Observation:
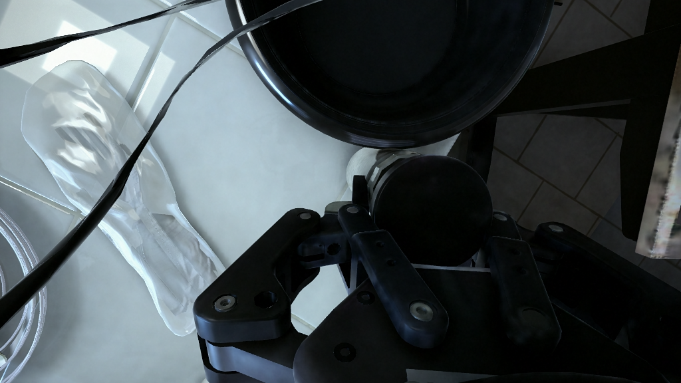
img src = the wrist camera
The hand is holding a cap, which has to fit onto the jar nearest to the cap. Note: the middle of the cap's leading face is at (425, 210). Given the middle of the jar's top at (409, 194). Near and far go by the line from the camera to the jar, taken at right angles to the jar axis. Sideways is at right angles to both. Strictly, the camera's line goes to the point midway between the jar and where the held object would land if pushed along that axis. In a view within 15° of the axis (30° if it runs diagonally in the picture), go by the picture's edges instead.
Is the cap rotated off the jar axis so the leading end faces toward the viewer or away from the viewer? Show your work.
If it were straight, the cap would be seen about 25° from end-on
It's seen about 20° from end-on
Its back end leans 25 - 20 = 5° toward the viewer, so its leading end points away from the viewer
Answer: Away

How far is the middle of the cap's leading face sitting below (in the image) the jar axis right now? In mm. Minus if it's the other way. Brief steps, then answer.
Leading end at (425, 210), jar at (409, 194)
Gap along the axis ≈ 24.6 mm
Pushed straight on, it lands at (406, 197)
Its miss has a component of 4.8 px toward the bottom of the picture
Scale that way ≈ 2.11 px/mm
Offset = 4.8 / 2.11 = 2.3 mm
Answer: 2.3

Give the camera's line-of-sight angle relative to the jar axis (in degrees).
21°

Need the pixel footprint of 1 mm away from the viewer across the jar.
2.0

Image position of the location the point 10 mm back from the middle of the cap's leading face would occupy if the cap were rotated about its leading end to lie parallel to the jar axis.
(435, 216)
